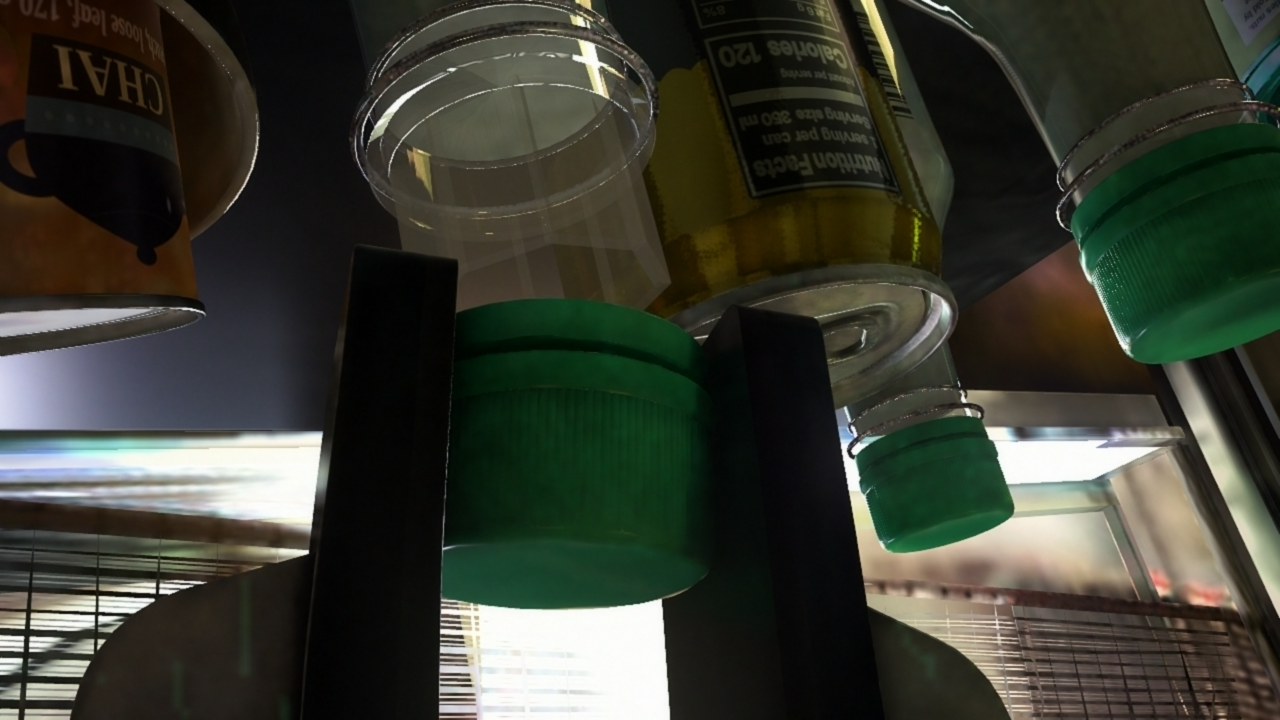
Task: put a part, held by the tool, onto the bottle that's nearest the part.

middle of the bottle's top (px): (545, 301)
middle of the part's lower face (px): (558, 365)
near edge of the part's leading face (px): (544, 296)
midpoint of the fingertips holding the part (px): (566, 344)
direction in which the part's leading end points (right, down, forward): [-0.01, -0.91, 0.42]
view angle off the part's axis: 66°
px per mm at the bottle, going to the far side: 5.6
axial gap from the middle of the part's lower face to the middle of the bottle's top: 3.4 mm
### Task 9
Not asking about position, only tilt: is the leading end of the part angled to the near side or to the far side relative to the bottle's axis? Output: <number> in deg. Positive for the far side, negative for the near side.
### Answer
2
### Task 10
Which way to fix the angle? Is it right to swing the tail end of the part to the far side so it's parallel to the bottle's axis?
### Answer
yes
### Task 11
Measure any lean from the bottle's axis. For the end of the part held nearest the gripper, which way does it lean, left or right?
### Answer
left
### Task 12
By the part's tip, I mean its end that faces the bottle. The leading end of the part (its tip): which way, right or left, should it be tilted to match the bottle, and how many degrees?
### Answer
Left, 12°
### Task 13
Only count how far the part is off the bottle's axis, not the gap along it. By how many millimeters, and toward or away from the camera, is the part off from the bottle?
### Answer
5.5 mm away from the camera.
